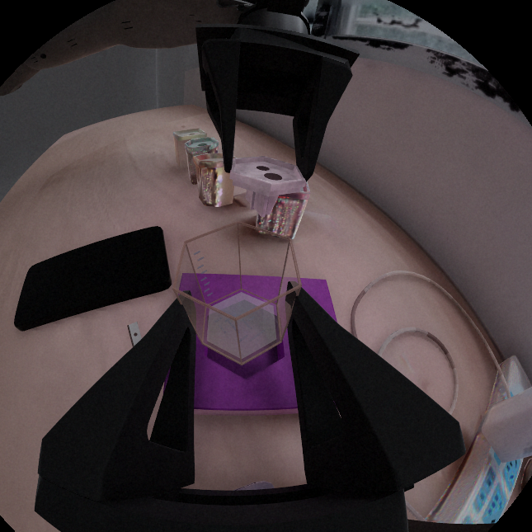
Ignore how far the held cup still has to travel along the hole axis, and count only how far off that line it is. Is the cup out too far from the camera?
Yes
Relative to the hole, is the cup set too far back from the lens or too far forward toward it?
Too far back from the lens, 3.3 mm.
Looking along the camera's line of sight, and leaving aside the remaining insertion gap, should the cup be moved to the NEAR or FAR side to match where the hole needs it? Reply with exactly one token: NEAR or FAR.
NEAR
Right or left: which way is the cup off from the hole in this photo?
It's off to the left.
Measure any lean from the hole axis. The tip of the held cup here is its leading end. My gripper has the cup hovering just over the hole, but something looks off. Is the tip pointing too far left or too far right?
Too far right.
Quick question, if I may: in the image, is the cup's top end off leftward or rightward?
It is off 6° leftward.
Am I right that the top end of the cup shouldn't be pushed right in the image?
No
